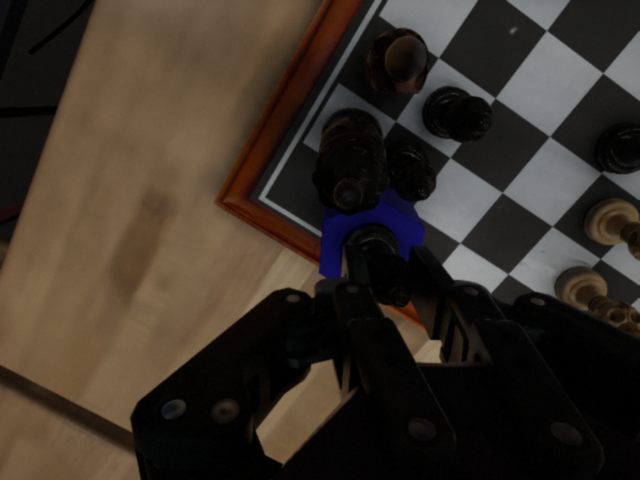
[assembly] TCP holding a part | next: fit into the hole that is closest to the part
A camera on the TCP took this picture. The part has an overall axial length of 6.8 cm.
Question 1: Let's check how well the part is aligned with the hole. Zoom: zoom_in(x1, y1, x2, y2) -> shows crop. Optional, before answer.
zoom_in(230, 170, 450, 390)
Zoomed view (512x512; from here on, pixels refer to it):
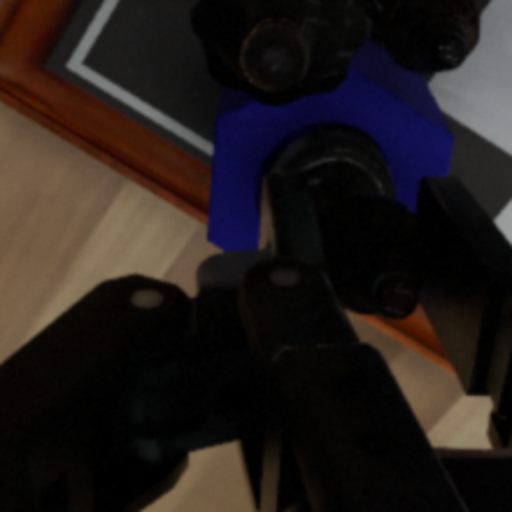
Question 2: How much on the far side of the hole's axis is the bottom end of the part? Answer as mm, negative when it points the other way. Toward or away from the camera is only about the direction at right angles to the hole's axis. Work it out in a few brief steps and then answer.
Leading end at (330, 195), hole at (326, 191)
Gap along the axis ≈ 4.6 mm
Pushed straight in, it lands at (329, 187)
Its miss has a component of 4.0 px toward the camera
Scale that way ≈ 4.08 px/mm
Offset = 4.0 / 4.08 = 1.0 mm
Final answer: -1.0
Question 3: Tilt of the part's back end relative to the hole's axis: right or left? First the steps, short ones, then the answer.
Leading end at (330, 195)
50 mm back along its center line: (373, 262)
If it were straight, that would be at (343, 310)
The difference has a component of 35.0 px right
At about 5.96 px/mm, that's 35.0 / 5.96 = 5.9 mm
Its back end leans asin(5.9 / 50) = 7° that way, so its leading end points left
Final answer: Right
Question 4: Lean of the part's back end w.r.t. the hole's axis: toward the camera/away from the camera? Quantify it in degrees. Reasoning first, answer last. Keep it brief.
Leading end at (330, 195)
50 mm back along its center line: (373, 262)
If it were straight, that would be at (343, 310)
The difference has a component of 41.8 px toward the camera
At about 5.22 px/mm, that's 41.8 / 5.22 = 8.0 mm
Its back end leans asin(8.0 / 50) = 9° that way, so its leading end points away from the camera
Final answer: Toward, 9°
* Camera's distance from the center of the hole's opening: 21.1 cm
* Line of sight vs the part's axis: 15°
